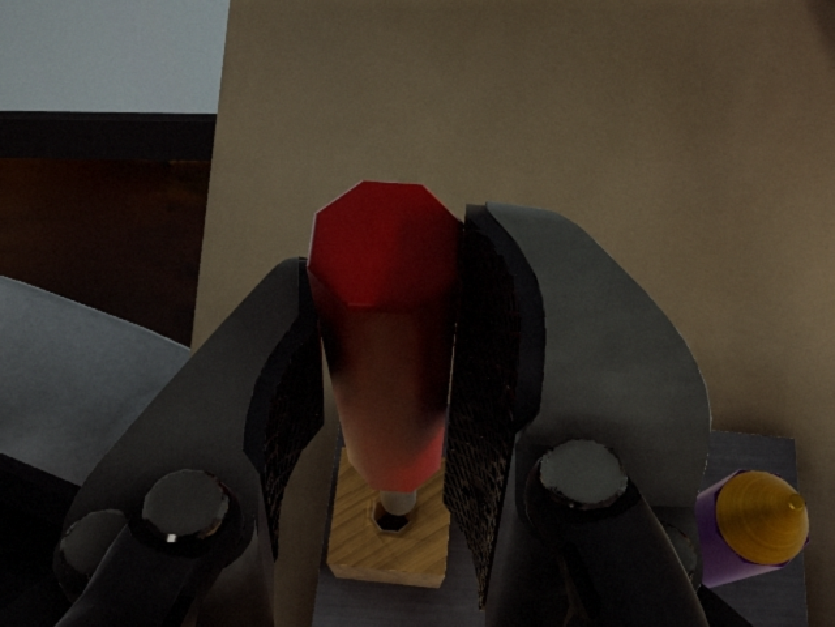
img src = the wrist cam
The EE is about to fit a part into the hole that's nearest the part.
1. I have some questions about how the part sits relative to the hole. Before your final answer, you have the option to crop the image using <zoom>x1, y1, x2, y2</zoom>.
<zoom>310, 420, 450, 560</zoom>
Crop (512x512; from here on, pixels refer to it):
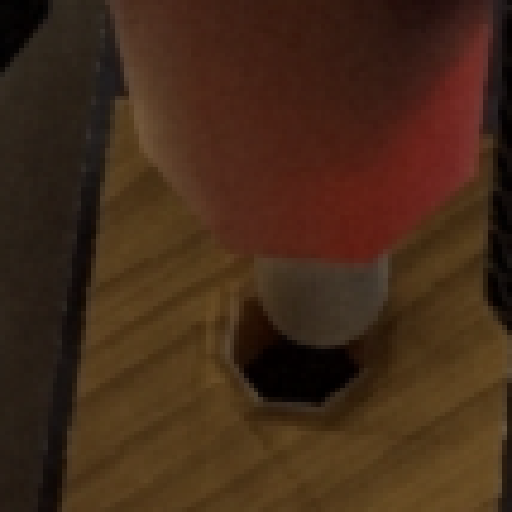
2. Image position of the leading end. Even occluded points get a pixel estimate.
[323, 284]
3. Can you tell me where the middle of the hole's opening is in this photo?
[298, 325]
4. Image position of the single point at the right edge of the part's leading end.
[388, 284]
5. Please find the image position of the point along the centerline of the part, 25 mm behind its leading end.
[318, 178]
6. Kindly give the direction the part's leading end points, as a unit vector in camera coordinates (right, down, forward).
[-0.01, 0.44, 0.90]
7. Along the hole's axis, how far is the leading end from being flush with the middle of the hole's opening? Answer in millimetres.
Can't tell exactly from nearly end-on: probably 1 to 25 mm. A side view would settle it.
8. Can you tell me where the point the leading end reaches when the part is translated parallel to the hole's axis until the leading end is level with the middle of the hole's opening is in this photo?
[323, 324]
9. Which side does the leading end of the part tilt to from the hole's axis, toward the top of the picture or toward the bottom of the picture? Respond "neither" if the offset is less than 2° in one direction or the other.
down
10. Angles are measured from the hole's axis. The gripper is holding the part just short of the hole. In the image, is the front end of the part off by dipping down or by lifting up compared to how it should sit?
down
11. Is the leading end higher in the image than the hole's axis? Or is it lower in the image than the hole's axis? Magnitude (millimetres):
0 mm
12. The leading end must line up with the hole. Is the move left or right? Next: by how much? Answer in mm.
2 mm left
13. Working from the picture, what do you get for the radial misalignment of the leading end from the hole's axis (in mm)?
2
